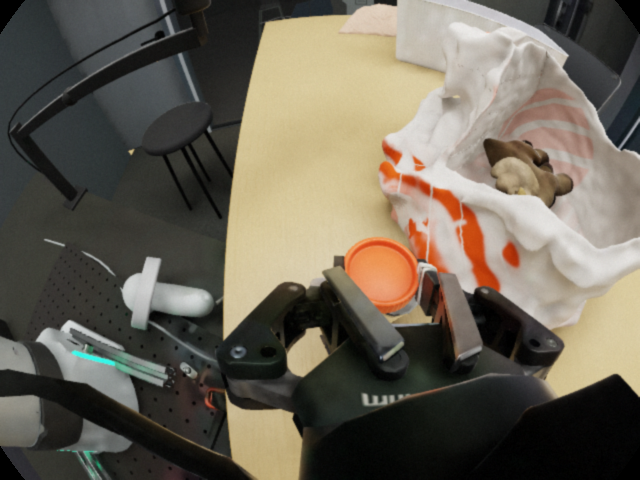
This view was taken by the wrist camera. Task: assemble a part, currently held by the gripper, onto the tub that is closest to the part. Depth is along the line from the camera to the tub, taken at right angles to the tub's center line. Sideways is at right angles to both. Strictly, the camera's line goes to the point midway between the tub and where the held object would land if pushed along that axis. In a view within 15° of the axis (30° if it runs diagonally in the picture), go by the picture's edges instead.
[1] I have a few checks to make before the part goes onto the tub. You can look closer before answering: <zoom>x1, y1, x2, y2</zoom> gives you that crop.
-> <zoom>270, 180, 440, 350</zoom>
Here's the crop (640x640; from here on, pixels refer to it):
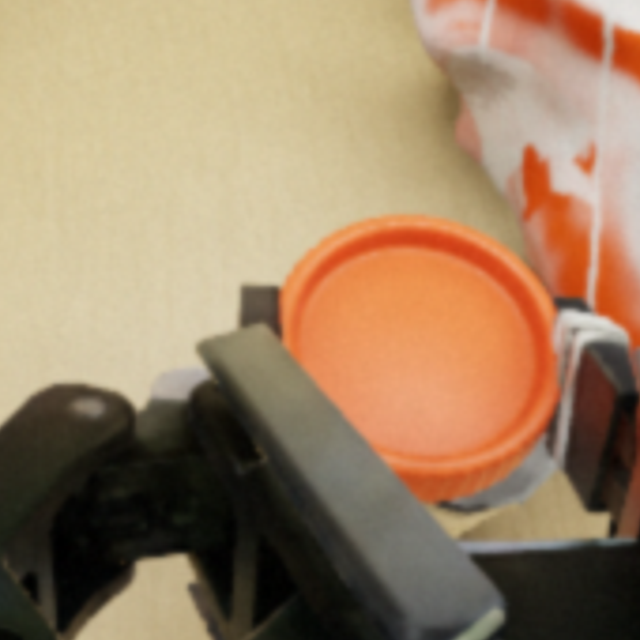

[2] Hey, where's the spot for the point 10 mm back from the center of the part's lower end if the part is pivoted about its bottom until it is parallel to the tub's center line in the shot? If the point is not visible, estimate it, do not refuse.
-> [422, 341]

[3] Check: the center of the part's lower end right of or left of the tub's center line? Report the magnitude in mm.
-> 11.7 mm left

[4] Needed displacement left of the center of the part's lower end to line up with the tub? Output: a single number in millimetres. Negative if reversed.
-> -11.7

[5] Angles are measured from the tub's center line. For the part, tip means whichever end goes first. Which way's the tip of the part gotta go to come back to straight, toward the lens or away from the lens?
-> Away

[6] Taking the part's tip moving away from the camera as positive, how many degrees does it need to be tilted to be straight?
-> 7°

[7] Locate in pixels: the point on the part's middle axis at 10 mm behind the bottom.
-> [423, 335]

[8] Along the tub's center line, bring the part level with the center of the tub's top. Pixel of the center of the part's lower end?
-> [398, 397]

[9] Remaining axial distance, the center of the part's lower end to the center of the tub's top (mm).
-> 17.4 mm

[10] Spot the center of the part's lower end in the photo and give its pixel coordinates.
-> [412, 363]

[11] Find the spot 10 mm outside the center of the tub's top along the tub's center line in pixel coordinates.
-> [477, 379]
